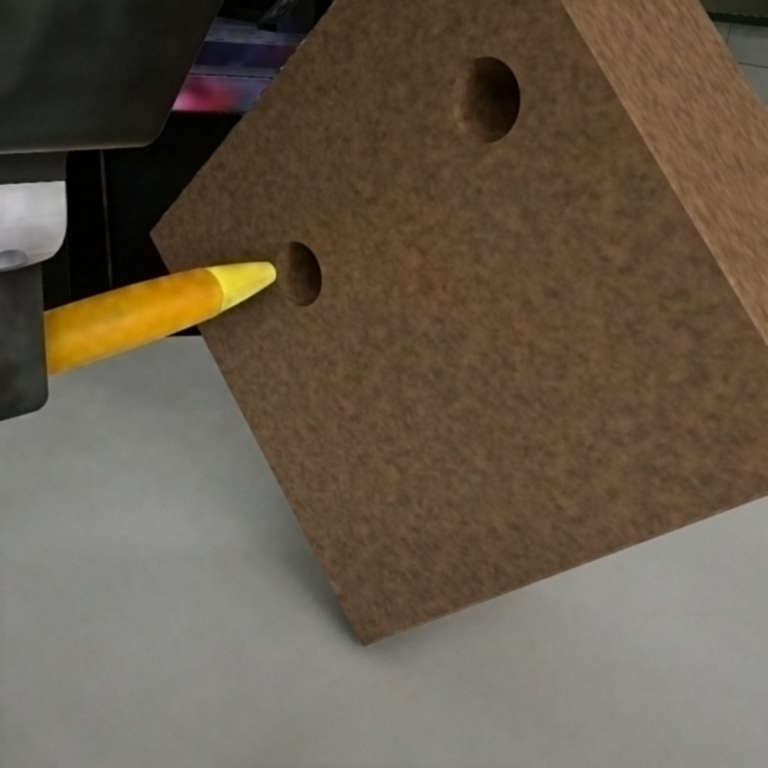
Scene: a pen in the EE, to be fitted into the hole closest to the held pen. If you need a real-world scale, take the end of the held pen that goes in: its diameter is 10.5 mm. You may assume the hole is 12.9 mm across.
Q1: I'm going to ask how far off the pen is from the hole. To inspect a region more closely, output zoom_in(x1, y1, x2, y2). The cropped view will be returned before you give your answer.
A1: zoom_in(90, 140, 390, 440)
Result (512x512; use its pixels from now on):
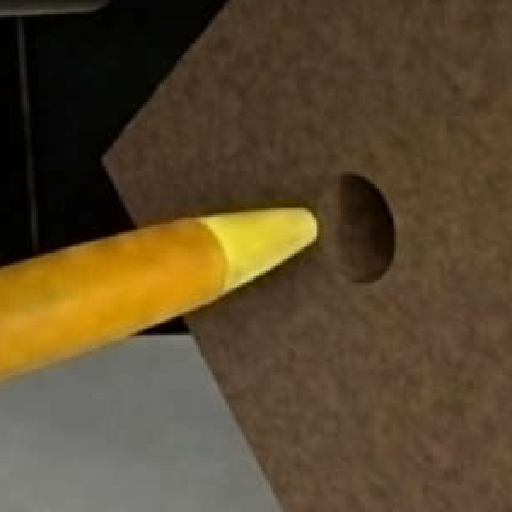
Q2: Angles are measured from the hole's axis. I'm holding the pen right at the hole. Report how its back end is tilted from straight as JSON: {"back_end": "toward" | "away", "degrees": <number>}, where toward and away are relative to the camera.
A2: {"back_end": "away", "degrees": 2}
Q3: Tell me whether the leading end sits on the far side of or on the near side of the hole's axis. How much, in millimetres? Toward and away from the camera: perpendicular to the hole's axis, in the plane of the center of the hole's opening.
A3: Far side, 4.9 mm
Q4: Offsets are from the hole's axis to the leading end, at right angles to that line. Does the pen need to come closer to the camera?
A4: Yes.
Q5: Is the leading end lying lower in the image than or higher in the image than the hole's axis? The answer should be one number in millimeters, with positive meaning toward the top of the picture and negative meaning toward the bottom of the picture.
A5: 1.7
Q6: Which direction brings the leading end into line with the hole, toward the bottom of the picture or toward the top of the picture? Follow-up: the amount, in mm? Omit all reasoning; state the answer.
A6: Down, 1.7 mm
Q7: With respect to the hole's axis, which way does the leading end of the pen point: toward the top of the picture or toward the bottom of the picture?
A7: Up
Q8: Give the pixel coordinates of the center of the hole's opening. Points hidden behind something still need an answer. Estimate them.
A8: (355, 229)
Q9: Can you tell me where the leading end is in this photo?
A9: (306, 225)
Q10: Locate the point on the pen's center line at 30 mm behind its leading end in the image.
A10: (89, 295)
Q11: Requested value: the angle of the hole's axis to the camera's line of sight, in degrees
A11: 47 deg
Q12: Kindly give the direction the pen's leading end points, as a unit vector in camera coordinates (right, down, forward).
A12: [0.66, -0.32, 0.68]
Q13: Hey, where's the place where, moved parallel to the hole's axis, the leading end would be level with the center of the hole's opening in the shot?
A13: (323, 221)
